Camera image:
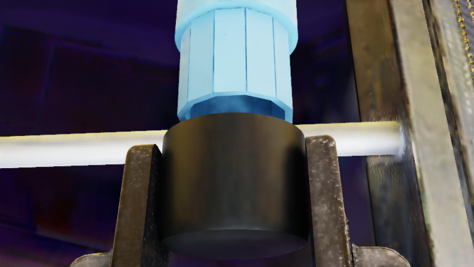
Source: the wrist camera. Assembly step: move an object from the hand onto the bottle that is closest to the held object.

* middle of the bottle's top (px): (235, 119)
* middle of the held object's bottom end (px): (233, 143)
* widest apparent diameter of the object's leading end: 141 px
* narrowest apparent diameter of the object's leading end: 54 px
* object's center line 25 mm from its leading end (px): (234, 237)
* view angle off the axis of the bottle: 64 degrees
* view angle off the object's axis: 67 degrees
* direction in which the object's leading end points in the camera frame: [-0.01, -0.92, 0.40]
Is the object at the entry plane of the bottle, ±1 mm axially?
no
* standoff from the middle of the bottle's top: 7.7 mm
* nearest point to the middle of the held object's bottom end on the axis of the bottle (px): (236, 145)
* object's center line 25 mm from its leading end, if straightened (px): (234, 237)
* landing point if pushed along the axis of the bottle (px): (233, 117)
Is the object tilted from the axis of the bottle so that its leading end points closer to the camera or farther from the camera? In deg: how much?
closer, 1 degree
